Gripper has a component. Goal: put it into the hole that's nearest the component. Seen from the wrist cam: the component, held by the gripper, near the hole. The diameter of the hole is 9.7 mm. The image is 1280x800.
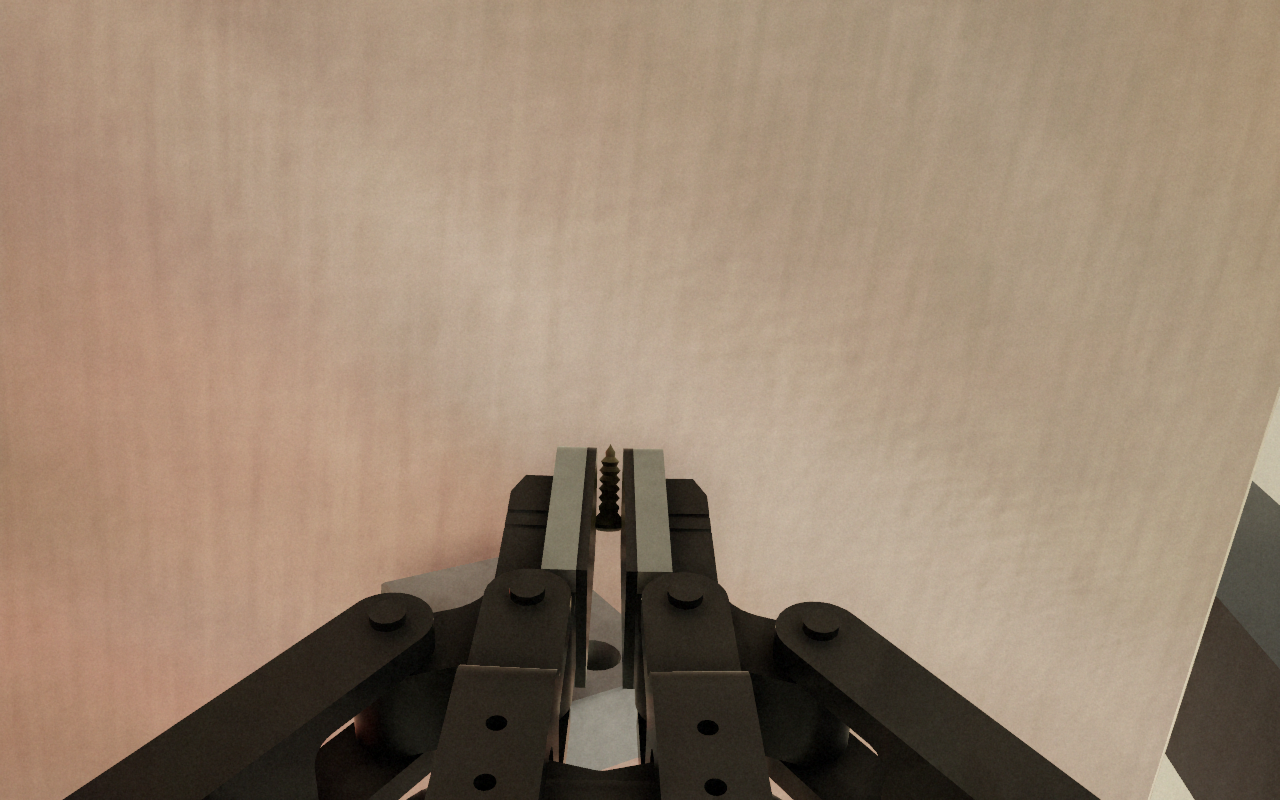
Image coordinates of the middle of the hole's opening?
(593, 655)
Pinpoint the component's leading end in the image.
(608, 529)
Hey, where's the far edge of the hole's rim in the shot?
(595, 640)
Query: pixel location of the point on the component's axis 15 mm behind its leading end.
(610, 443)
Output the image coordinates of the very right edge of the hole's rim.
(621, 657)
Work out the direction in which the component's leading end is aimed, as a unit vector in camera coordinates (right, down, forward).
[-0.03, 0.99, 0.10]
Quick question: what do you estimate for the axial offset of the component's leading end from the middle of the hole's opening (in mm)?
24.1 mm
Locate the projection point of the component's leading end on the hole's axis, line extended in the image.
(606, 534)
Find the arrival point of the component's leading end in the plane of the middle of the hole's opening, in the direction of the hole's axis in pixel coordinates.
(595, 649)
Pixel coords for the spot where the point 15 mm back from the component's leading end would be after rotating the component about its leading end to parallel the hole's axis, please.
(616, 450)
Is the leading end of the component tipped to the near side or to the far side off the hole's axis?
near side
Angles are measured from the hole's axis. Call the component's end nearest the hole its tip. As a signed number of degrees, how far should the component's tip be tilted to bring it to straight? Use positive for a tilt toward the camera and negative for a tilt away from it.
-15°
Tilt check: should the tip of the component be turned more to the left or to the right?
left
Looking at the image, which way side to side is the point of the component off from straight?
Right
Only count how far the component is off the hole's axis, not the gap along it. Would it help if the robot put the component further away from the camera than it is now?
No
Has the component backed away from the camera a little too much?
Yes
